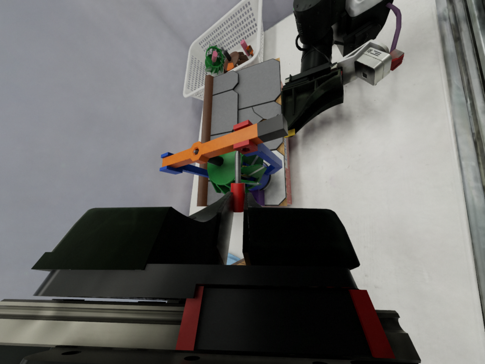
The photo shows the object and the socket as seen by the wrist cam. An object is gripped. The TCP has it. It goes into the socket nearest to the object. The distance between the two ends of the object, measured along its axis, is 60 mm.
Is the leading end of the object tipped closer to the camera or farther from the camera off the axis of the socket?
Closer
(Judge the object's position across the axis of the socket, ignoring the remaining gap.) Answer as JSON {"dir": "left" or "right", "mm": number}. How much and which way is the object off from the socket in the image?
{"dir": "left", "mm": 8.0}
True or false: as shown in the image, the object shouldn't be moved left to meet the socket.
True
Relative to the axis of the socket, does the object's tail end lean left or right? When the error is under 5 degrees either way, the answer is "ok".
ok
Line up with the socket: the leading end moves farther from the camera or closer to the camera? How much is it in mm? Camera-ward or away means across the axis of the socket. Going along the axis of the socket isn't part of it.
Unclear from this view: somewhere between 6.0 mm closer and 5.0 mm farther. I'd look again from closer, or from another side.
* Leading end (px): [237, 150]
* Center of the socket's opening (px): [245, 149]
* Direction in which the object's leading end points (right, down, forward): [-0.01, -1.00, -0.04]
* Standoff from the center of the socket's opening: 1.5 mm
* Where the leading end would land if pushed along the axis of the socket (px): [237, 149]
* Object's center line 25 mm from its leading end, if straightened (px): [238, 175]
